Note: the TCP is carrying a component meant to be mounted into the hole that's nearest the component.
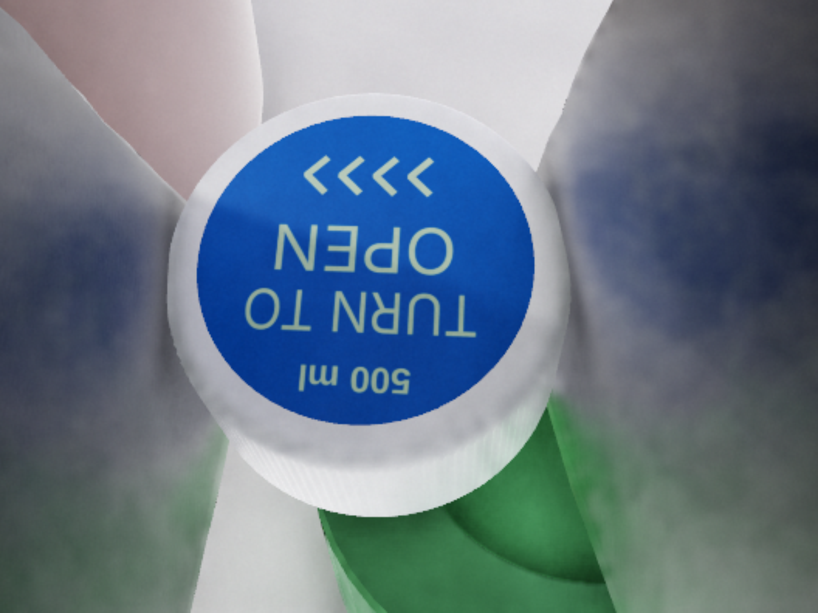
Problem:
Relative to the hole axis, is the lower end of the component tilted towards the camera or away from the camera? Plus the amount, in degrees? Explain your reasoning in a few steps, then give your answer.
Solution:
If it were straight, the component would be seen about 41° from end-on
It's seen about 20° from end-on
Its top leans 41 - 20 = 21° towards the camera, so its lower end points away from the camera
=> away, 21 degrees
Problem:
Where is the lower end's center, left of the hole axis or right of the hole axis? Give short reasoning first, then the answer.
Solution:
Lower end at (378, 338), hole at (585, 429)
Gap along the axis ≈ 17.4 mm
Pushed straight in, it lands at (397, 455)
Its miss has a component of 189.0 px left
Scale that way ≈ 10.48 px/mm
Offset = 189.0 / 10.48 = 18.0 mm
=> left
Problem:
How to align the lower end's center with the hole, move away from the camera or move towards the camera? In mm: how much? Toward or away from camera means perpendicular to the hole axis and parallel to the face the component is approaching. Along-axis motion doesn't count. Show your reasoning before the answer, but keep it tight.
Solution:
Lower end at (378, 338), hole at (585, 429)
Gap along the axis ≈ 17.4 mm
Pushed straight in, it lands at (397, 455)
Its miss has a component of 17.5 px towards the camera
Scale that way ≈ 8.64 px/mm
Offset = 17.5 / 8.64 = 2.0 mm
=> away, 2.0 mm
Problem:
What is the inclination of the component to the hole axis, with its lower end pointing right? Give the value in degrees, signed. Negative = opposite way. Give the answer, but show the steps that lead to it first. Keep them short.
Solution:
Lower end at (378, 338)
10 mm back along its center line: (369, 294)
If it were straight, that would be at (364, 256)
The difference has a component of 5.8 px right
At about 12.69 px/mm, that's 5.8 / 12.69 = 0.5 mm
Its top leans asin(0.5 / 10) = 3° that way, so its lower end points left
=> -3
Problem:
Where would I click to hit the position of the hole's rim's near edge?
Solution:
(607, 583)
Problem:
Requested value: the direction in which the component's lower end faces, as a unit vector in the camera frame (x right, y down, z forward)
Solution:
[0.09, 0.42, 0.90]
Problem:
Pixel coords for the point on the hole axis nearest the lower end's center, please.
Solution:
(589, 308)
